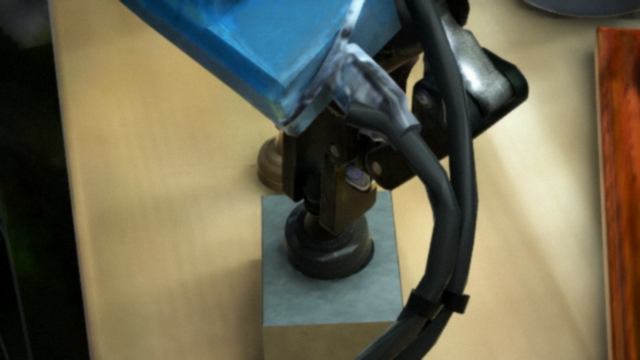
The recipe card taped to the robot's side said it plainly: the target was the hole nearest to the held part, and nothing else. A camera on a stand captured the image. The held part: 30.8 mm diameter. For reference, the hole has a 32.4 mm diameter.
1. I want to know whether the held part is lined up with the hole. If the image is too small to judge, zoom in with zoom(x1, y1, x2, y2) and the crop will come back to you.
zoom(210, 110, 400, 300)
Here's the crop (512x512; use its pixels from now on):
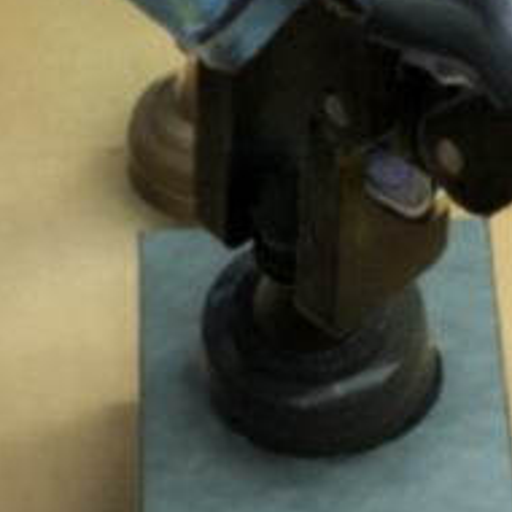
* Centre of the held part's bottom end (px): (318, 359)
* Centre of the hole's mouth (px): (320, 373)
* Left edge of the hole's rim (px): (198, 376)
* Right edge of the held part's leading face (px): (435, 352)
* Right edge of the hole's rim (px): (443, 370)
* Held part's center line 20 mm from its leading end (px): (306, 272)
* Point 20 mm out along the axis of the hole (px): (318, 260)
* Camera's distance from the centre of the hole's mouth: 55.2 cm
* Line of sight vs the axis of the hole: 48°
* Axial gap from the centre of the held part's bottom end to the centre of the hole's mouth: 4.0 mm
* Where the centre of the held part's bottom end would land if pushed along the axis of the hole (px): (318, 382)

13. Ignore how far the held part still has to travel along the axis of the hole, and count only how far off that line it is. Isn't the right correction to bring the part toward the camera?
No

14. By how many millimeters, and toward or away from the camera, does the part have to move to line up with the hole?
1.6 mm away from the camera.

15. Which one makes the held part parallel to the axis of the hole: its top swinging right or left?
Right

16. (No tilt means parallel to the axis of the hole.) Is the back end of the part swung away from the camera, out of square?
No
